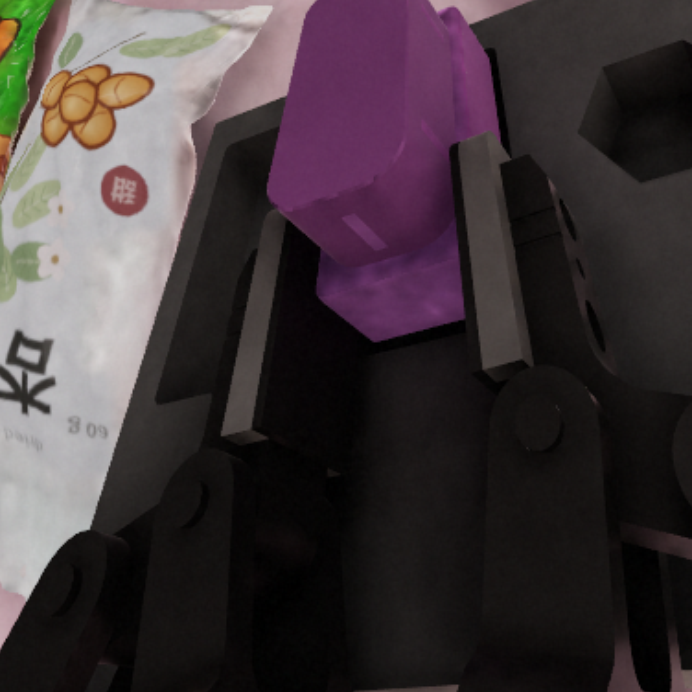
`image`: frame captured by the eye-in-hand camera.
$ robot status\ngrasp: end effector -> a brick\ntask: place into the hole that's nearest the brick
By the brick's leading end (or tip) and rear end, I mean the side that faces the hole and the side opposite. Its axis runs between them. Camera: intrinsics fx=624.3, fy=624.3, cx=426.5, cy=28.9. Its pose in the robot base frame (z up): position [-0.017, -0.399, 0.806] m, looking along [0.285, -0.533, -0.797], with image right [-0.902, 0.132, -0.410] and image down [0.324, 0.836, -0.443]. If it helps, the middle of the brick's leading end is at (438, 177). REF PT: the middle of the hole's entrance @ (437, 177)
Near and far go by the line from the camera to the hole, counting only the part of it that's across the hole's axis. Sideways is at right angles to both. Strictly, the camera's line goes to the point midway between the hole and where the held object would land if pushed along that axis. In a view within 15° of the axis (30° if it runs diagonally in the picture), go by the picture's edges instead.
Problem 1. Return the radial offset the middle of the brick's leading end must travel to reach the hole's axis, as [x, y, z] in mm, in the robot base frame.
[1.0, -1.2, -0.4]
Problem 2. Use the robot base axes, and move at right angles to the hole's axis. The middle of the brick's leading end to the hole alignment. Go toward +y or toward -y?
-y
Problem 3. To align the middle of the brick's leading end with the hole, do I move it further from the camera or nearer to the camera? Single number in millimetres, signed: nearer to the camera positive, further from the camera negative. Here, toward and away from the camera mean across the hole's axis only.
-1.6
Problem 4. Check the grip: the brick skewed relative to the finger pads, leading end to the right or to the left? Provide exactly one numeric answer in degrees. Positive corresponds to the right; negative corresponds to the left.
0.2
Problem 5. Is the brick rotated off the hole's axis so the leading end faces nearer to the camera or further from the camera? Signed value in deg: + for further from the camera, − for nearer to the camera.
-1.7
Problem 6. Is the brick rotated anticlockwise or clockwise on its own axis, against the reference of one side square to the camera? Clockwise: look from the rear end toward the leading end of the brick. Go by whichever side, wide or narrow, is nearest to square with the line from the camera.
Clockwise
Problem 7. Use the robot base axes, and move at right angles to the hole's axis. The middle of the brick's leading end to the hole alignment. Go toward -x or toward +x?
+x
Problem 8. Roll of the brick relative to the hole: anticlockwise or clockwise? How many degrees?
Anticlockwise, 0.6°
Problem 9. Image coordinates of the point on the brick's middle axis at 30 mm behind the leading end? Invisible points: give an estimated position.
(365, 88)
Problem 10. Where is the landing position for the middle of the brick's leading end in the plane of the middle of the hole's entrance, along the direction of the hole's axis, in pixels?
(441, 181)
